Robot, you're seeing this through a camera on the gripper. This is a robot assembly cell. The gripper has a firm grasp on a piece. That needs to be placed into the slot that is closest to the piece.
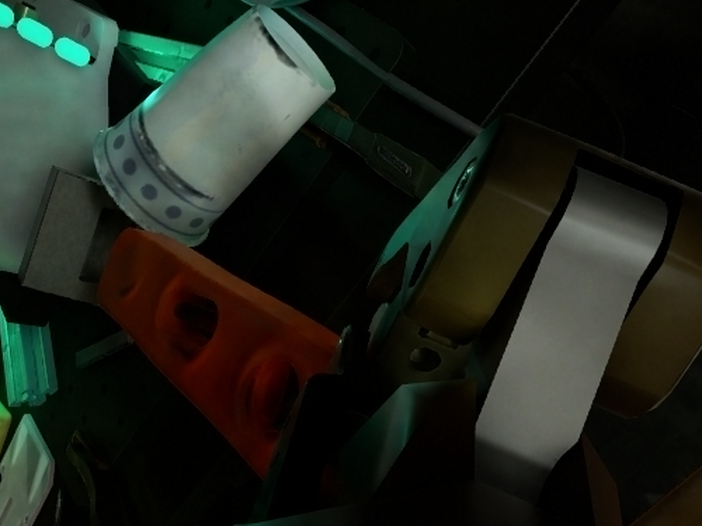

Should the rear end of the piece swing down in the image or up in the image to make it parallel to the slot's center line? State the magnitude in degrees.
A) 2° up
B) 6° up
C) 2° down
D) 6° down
B
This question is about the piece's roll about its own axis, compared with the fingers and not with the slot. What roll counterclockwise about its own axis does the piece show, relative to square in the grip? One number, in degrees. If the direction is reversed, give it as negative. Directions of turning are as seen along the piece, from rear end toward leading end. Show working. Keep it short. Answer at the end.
Across its leading end, its midline runs from (114, 290) to (135, 236)
Square in the fingers, that would run from (114, 290) to (135, 236)
So it's rolled about 0°
So: 0
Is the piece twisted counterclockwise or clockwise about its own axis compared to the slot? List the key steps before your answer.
Across its leading end, its midline runs from (114, 290) to (135, 236)
Matched to the slot, that would run from (114, 290) to (134, 236)
So it's rolled about 2° clockwise
So: Clockwise
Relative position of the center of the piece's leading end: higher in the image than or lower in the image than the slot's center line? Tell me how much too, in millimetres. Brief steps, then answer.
Leading end at (124, 263), slot at (109, 247)
Gap along the axis ≈ 37.6 mm
Pushed straight in, it lands at (109, 247)
Its miss has a component of 0.2 px up in the image
Scale that way ≈ 1.99 px/mm
Offset = 0.2 / 1.99 = 0.1 mm
So: Higher, 0.1 mm
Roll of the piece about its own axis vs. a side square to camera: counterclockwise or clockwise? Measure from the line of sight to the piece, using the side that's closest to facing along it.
Counterclockwise
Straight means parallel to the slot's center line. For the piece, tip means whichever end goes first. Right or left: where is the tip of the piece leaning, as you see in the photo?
left
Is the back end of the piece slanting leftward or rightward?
It slants rightward.
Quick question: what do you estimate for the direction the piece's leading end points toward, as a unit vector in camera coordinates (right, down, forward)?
[-0.49, -0.33, 0.80]
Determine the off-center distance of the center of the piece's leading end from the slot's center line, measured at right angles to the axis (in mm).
0.1 mm
